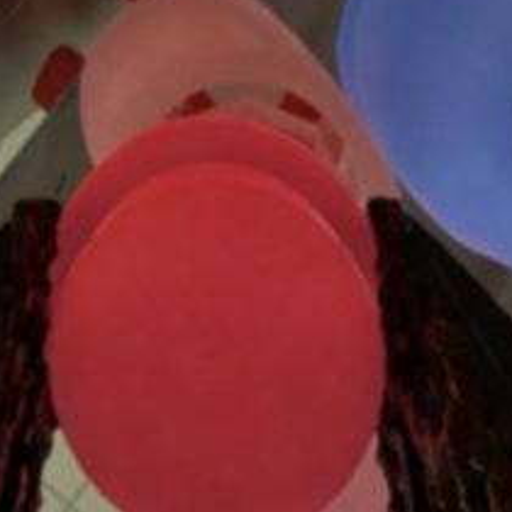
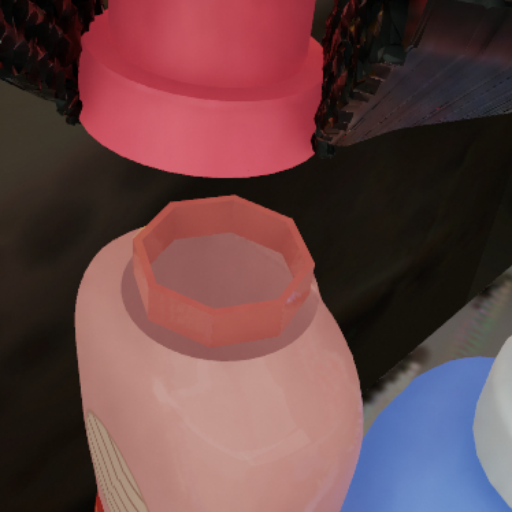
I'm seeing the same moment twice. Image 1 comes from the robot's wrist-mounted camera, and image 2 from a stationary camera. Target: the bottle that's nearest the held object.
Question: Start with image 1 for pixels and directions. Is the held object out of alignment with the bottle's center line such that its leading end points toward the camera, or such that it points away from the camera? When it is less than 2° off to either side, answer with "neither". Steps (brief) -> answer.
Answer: If it were straight, the held object would be seen about 20° from end-on
It's seen about 13° from end-on
Its rear end leans 20 - 13 = 7° toward the camera, so its leading end points away from the camera
=> away
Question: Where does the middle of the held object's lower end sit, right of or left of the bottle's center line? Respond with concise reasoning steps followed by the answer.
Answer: Leading end at [213, 280], bottle at [246, 212]
Gap along the axis ≈ 26.5 mm
Pushed straight on, it lands at [214, 211]
Its miss has a component of 31.9 px left
Scale that way ≈ 7.0 px/mm
Offset = 31.9 / 7.0 = 4.6 mm
=> left
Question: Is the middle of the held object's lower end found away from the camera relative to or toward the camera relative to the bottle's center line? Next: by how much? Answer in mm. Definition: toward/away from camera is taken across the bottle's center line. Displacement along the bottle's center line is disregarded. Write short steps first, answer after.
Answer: Image 1: leading end at [213, 280], bottle at [246, 212]
Image 2: leading end at [204, 114], bottle at [224, 250]
Let g be the gap along the axis, d the offset away from image 1's camera, and s the offset to the right in image 1
s ≈ -4.6 mm
In image 1 it looks 6.8 mm out along the axis: 0.28 g + 0.96 d + 0.06 s = 6.8
In image 2 it looks 19.9 mm out along the axis: 0.74 g - 0.67 d - 0.01 s = 19.9
Solving: g = 26.5 mm, d = -0.4 mm
=> toward, 0.4 mm
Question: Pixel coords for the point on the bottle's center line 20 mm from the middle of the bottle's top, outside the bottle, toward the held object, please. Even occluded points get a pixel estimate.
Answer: [252, 262]
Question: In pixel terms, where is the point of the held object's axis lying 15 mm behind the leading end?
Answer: [214, 319]
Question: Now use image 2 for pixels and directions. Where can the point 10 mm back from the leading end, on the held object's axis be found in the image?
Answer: [209, 50]
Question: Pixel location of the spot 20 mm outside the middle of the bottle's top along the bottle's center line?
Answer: [232, 154]
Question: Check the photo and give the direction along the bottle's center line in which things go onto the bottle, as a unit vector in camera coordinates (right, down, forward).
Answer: [-0.16, 0.68, 0.71]
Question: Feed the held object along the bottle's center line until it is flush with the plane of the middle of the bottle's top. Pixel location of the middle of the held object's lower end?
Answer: [197, 246]
